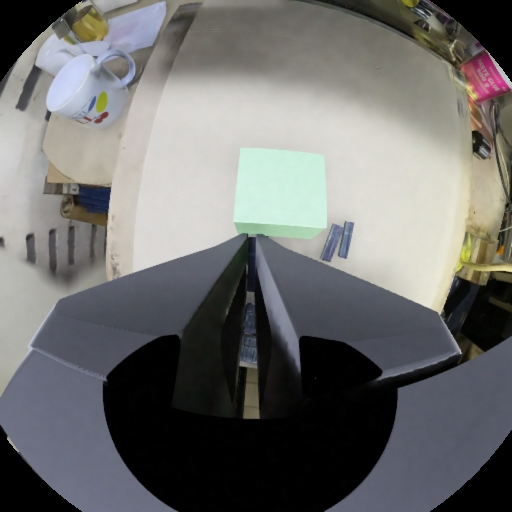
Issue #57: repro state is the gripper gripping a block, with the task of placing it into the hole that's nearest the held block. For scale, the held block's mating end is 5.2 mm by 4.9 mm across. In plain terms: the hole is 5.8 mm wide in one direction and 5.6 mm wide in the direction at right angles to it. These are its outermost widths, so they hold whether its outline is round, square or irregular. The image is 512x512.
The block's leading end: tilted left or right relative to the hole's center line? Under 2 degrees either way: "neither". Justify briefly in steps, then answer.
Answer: Leading end at (252,238)
20 mm back along its center line: (254,284)
If it were straight, that would be at (249,284)
The difference has a component of 4.9 px right
At about 2.34 px/mm, that's 4.9 / 2.34 = 2.1 mm
Its back end leans asin(2.1 / 20) = 6° that way, so its leading end points left
So: left

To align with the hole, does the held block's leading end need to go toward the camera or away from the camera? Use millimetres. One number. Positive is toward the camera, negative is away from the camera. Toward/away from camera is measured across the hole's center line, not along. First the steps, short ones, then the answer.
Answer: Leading end at (252,238), hole at (252,232)
Gap along the axis ≈ 3.2 mm
Pushed straight in, it lands at (252,231)
Its miss has a component of 1.4 px toward the camera
Scale that way ≈ 0.48 px/mm
Offset = 1.4 / 0.48 = 2.9 mm
So: -2.9

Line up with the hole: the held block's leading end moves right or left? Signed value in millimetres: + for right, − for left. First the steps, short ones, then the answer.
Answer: Leading end at (252,238), hole at (252,232)
Gap along the axis ≈ 3.2 mm
Pushed straight in, it lands at (252,231)
Its miss has a component of 0.4 px left
Scale that way ≈ 2.24 px/mm
Offset = 0.4 / 2.24 = 0.2 mm
So: 0.2
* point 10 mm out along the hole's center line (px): (251,254)
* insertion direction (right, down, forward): [0.06, -0.99, 0.11]
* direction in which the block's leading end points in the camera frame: [-0.04, -0.99, 0.12]
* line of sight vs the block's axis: 78 degrees
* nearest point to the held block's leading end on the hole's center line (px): (252,239)
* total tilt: 6 degrees
